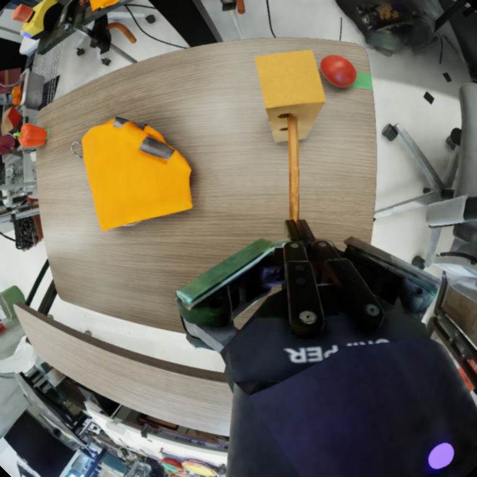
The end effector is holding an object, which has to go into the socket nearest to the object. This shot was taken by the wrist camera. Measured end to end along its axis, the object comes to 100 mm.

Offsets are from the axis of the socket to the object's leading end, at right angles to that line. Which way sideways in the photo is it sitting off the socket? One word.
right

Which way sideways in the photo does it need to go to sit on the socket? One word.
left

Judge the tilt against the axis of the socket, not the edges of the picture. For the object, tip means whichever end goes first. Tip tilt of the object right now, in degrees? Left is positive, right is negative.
-7.2°
